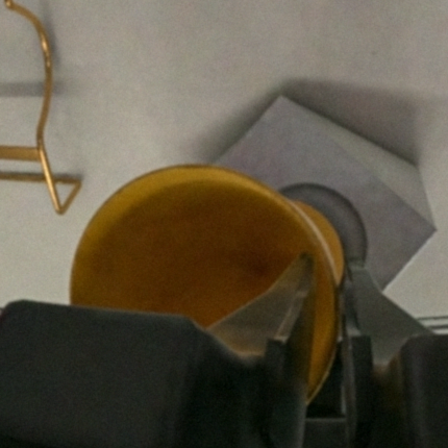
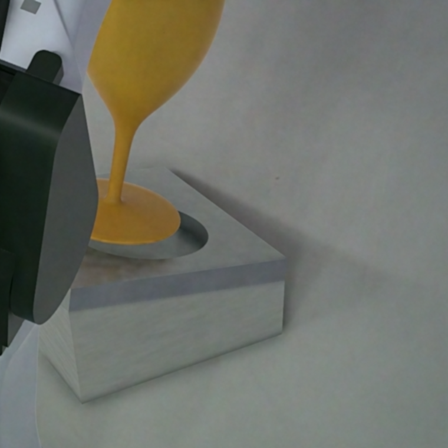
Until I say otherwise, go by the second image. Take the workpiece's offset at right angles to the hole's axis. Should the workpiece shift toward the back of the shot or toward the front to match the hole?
Toward the back
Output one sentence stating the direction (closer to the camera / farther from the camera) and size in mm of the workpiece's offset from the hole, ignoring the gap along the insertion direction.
The workpiece is 6.0 mm closer to the camera.
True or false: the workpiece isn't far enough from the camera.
True
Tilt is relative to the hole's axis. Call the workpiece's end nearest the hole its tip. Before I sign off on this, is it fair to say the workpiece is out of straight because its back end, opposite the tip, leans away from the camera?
No
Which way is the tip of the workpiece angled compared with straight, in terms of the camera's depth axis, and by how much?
Away from the camera, 3.1°
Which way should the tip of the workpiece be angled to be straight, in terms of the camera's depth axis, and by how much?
Toward the camera, 3.1°
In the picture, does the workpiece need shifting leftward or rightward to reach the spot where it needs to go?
It needs shifting rightward.
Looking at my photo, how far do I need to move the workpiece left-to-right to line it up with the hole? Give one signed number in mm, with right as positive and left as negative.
+15.2 mm
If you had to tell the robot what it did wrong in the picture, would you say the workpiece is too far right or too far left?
I'd say it's too far left.
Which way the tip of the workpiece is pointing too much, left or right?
It points too much to the left.
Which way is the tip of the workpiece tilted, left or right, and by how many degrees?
Left, 3.2 degrees
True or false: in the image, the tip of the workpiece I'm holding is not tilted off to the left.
False
